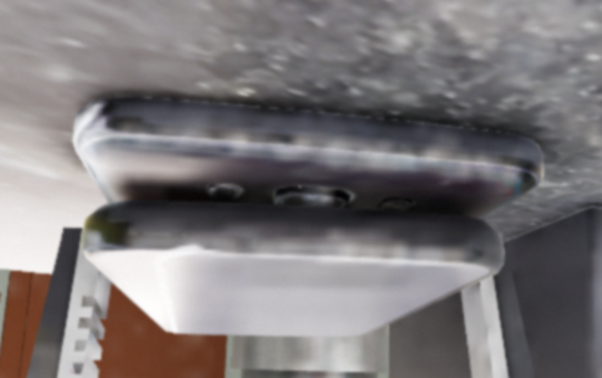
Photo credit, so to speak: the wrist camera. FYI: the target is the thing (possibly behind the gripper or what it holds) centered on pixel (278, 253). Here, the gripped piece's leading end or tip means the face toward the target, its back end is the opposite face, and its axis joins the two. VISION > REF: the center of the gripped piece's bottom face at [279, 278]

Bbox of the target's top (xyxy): [74, 145, 553, 292]
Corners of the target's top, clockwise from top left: [74, 145], [553, 185], [352, 292], [158, 283]
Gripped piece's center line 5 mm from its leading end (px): [278, 296]
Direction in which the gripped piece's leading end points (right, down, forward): [0.01, -0.97, 0.24]
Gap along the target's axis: 5.4 mm
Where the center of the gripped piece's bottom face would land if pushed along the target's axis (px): [280, 258]
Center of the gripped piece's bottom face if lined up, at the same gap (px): [277, 274]

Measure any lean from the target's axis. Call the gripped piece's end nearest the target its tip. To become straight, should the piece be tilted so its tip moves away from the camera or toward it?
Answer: It should be tilted so its tip moves toward the camera.

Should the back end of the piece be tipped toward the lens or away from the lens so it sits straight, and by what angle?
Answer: Away from the lens, 2.2°

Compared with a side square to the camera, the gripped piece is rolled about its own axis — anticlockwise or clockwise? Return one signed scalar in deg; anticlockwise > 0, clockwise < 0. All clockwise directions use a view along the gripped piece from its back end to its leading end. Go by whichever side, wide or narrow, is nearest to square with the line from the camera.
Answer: -3.4

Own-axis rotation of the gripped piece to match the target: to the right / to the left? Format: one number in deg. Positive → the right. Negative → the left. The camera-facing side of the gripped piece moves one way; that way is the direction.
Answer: 2.3

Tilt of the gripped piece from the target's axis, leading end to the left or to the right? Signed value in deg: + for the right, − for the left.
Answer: -0.7

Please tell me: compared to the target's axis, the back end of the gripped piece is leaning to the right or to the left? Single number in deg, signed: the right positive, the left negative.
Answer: 0.7

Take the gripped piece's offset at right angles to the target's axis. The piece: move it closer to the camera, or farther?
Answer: Closer

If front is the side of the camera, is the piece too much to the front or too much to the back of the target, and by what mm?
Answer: Too much to the back, 7.5 mm.
